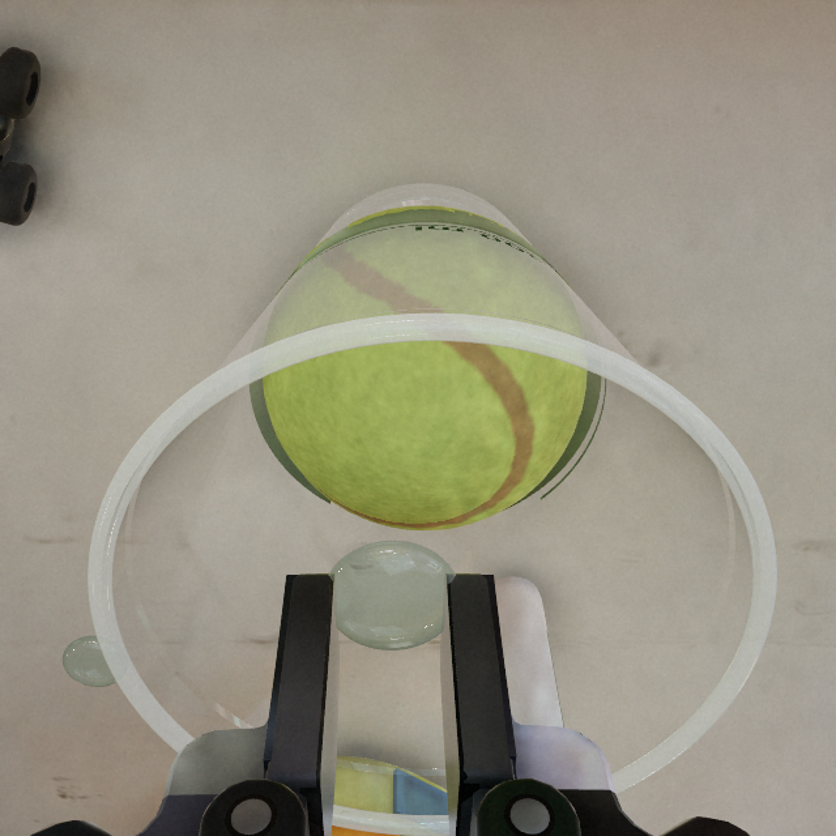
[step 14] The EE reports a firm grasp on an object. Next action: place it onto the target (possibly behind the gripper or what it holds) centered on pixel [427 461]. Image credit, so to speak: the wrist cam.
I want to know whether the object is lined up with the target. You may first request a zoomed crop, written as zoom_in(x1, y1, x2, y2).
zoom_in(230, 320, 560, 650)
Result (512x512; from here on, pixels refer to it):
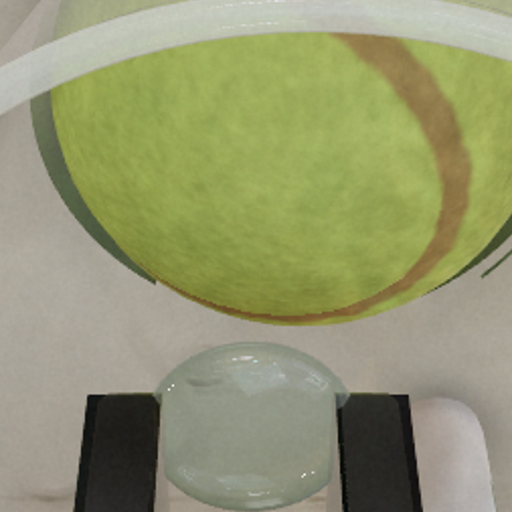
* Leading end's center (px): (251, 407)

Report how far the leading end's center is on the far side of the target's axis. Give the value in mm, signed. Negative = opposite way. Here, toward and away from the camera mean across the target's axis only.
5

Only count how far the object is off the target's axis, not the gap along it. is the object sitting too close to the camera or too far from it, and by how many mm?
too far from the camera, 5 mm
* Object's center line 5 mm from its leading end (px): (251, 442)
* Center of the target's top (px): (306, 218)

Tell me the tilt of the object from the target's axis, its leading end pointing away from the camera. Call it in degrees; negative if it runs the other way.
-2
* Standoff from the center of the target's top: 25 mm
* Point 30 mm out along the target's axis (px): (312, 398)
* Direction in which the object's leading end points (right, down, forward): [-0.02, -0.56, 0.83]
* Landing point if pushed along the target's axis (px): (253, 256)
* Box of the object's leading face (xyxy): [150, 331, 350, 477]
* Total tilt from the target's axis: 2 deg
